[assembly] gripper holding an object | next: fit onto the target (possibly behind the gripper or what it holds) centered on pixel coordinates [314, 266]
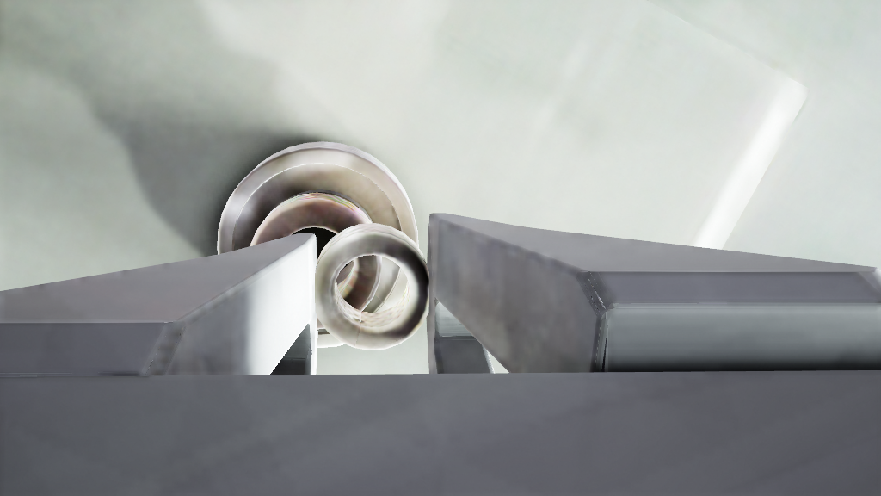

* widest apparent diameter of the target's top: 136 px
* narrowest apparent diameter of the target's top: 129 px
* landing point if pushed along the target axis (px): (371, 275)
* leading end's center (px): (371, 278)

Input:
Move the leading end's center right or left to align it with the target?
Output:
left

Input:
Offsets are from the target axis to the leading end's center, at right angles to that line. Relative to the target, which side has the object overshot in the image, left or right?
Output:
Right

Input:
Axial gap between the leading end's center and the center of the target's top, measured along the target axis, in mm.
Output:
Unclear when looking along the axis: probably 0 to 7 mm. A look from the side would settle it.
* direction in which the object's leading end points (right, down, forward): [-0.08, -0.19, 0.98]

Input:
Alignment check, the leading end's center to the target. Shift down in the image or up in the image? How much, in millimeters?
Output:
1 mm up

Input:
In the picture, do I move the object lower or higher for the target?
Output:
Move it higher in the picture.
